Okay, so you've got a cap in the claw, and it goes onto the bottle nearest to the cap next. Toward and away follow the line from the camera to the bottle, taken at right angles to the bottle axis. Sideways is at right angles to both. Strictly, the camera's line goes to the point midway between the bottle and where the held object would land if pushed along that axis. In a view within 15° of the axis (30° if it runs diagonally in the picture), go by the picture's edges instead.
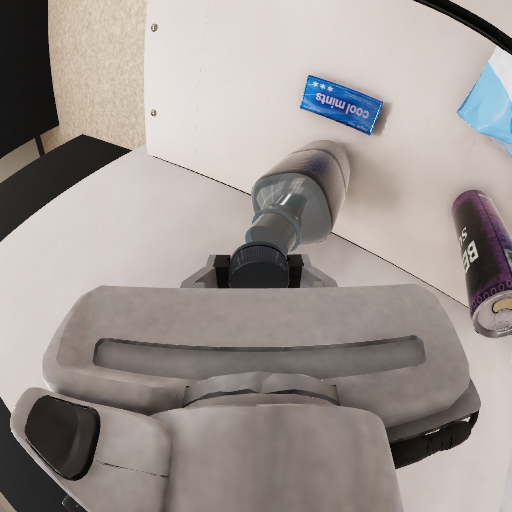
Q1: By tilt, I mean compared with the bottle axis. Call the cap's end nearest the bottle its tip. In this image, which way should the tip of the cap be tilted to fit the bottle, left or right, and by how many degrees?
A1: Right, 22 degrees

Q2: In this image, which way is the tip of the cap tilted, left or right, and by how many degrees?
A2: Left, 22 degrees

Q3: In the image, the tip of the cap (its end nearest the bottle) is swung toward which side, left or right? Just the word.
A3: left

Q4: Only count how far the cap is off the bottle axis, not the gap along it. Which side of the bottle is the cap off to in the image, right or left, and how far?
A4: Right, 3.5 mm

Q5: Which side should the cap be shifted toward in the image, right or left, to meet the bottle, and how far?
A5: Left, 3.5 mm

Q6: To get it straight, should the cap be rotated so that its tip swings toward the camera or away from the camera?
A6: Toward the camera

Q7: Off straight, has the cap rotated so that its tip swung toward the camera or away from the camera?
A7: Away from the camera

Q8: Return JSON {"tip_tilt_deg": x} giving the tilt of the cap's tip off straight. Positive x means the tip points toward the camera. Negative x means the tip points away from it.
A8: {"tip_tilt_deg": -16}

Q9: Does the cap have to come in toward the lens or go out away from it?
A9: in

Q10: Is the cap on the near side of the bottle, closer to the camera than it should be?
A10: No
